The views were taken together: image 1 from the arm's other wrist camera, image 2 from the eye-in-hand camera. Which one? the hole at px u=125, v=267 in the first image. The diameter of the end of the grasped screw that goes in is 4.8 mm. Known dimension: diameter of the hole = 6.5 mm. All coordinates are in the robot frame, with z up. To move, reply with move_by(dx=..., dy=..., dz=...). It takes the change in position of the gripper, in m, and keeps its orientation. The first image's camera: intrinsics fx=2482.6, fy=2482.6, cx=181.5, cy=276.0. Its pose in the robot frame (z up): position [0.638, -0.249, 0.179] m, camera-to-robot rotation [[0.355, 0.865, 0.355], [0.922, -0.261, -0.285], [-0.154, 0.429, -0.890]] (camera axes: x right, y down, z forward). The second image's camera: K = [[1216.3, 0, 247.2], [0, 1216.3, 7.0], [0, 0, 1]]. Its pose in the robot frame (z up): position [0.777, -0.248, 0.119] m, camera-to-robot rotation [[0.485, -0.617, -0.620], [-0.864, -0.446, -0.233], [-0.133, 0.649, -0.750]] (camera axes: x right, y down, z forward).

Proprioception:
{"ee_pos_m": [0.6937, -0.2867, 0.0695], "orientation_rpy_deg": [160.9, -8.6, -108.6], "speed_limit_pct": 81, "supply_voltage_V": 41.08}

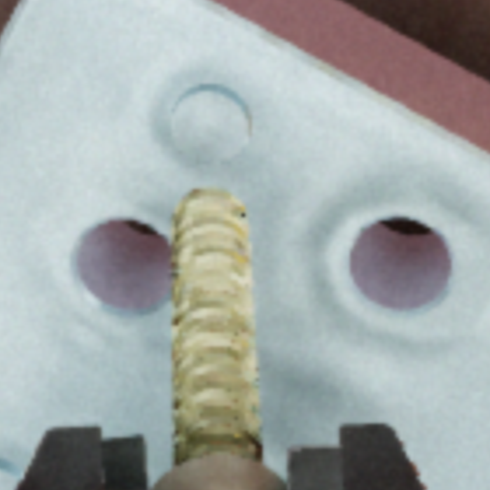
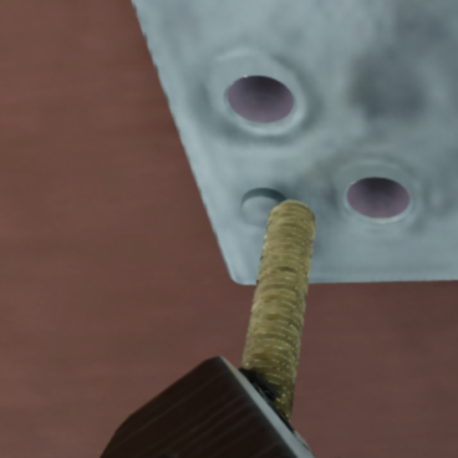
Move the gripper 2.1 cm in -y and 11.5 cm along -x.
move_by(dx=-0.1150, dy=-0.0210, dz=0.0000)
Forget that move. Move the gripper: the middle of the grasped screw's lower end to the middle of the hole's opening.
move_by(dx=0.0035, dy=-0.0078, dz=-0.0035)
